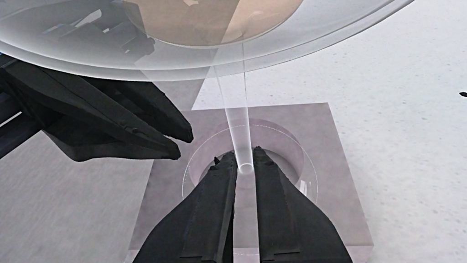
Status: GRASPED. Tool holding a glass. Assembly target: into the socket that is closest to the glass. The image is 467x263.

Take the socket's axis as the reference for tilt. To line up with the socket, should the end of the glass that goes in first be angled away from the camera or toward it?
toward
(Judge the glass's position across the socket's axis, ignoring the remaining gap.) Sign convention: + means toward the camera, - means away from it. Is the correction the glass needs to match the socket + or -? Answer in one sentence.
The correction is -.
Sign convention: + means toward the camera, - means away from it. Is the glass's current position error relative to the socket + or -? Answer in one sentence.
The error is +.
